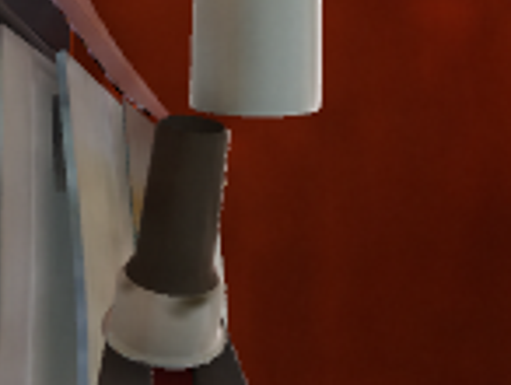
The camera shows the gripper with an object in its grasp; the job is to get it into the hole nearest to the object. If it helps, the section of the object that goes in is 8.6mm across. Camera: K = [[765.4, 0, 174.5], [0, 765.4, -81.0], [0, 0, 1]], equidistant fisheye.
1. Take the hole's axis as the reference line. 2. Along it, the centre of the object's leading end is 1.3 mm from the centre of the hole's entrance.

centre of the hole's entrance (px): (255, 107)
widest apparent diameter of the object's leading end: 76 px
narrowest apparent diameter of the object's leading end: 20 px
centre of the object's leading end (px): (193, 123)

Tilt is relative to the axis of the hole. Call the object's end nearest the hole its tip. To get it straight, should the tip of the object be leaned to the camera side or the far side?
Lean it 8° to the far side.

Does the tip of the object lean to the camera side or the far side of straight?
It leans to the camera side, by 8°.
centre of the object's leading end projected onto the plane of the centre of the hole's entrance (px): (193, 112)
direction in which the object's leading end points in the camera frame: [0.13, -0.99, -0.01]
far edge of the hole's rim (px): (253, 101)
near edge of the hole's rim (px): (257, 114)

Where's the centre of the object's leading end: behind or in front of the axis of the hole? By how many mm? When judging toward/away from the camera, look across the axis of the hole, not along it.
Can't tell exactly from this view: probably between 11 mm in front and 4 mm behind. A closer look or another angle would help.

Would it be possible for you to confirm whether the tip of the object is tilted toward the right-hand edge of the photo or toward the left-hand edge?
It is tilted toward the right-hand edge.

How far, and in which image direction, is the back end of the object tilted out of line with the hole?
7° to the left
